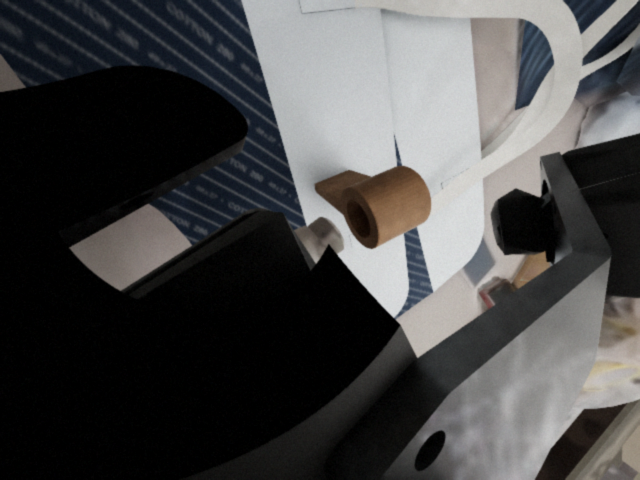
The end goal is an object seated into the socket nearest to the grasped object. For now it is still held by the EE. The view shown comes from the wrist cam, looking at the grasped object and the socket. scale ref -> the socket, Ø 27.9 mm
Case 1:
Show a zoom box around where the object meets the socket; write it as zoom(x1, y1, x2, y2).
zoom(290, 150, 430, 290)
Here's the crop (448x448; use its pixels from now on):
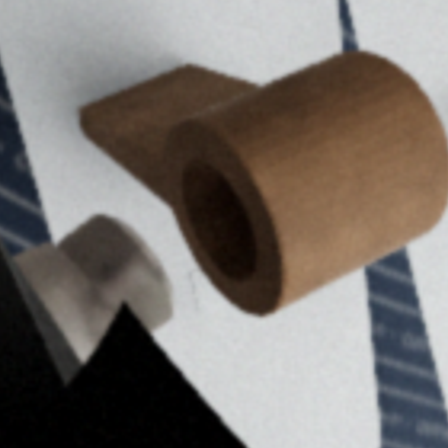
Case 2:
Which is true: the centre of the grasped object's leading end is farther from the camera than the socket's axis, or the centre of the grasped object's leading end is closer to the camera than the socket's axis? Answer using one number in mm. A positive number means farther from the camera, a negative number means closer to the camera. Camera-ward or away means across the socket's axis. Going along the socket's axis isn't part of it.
-17.8
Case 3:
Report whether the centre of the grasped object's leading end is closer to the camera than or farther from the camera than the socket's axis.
Closer
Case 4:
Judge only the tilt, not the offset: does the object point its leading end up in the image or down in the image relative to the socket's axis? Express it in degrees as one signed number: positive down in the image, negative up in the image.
-9.9
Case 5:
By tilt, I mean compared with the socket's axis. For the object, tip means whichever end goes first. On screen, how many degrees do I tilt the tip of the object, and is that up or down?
9.9°, down
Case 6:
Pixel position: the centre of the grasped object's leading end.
[140, 261]
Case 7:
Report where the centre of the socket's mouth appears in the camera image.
[216, 222]
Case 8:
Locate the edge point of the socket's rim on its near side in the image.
[244, 208]
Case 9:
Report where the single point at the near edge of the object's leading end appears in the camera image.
[159, 253]
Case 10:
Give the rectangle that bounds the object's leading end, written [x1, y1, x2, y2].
[103, 210, 179, 311]
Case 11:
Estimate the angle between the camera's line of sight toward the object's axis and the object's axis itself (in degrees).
72.8 deg
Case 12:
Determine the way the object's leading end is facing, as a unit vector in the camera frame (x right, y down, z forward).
[0.80, -0.57, 0.22]
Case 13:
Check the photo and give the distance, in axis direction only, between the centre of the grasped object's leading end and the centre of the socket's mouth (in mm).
24.1 mm
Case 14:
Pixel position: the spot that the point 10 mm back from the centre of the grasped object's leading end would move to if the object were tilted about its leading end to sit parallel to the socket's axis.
[90, 285]
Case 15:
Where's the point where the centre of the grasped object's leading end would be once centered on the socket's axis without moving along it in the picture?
[116, 269]
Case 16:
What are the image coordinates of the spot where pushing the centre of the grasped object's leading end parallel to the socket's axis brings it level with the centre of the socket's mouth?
[255, 208]
